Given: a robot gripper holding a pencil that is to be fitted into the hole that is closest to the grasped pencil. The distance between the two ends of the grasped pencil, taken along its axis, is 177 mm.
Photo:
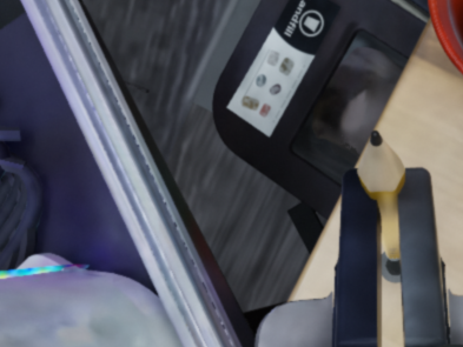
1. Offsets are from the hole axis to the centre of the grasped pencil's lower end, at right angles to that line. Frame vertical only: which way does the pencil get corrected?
Toward the bottom

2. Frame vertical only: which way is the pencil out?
Toward the top

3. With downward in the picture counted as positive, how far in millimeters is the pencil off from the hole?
-6 mm

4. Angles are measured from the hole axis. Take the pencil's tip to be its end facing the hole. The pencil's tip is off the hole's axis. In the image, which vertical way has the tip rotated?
Down

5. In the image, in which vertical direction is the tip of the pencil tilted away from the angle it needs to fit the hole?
Down

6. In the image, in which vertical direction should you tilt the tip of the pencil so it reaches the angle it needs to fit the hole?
Up

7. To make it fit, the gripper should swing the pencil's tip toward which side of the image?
Right

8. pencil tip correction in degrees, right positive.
13

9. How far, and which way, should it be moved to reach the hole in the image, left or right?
1 mm left

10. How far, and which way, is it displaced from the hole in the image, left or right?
1 mm right
